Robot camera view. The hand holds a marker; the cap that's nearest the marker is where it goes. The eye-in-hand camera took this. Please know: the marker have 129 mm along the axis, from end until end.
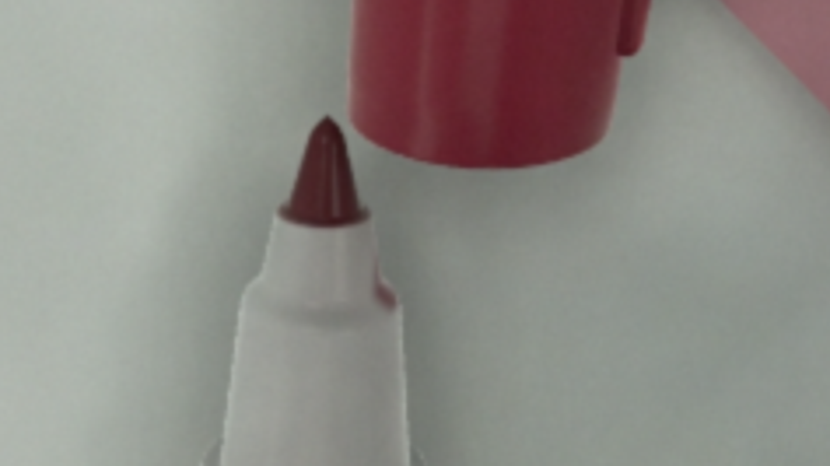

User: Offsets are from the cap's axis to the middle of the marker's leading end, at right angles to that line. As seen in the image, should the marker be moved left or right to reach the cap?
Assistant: Right

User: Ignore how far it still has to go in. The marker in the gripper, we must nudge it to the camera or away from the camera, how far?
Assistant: To the camera, 1.1 mm.

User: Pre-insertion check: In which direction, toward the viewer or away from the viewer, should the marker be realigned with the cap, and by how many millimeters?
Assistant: Toward the viewer, 1.1 mm

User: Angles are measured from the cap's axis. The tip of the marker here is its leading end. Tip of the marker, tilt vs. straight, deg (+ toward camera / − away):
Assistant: -6°
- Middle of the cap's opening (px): (477,116)
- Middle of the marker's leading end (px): (327,114)
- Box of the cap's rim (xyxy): [361, 74, 595, 164]
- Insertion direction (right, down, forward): [-0.02, -0.79, -0.61]
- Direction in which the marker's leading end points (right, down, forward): [0.00, -0.85, -0.53]

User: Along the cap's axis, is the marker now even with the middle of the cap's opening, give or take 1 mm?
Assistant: Yes
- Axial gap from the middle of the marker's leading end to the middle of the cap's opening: 0.6 mm
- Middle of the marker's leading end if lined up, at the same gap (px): (476,126)
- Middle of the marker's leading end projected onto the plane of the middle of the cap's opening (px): (327,104)
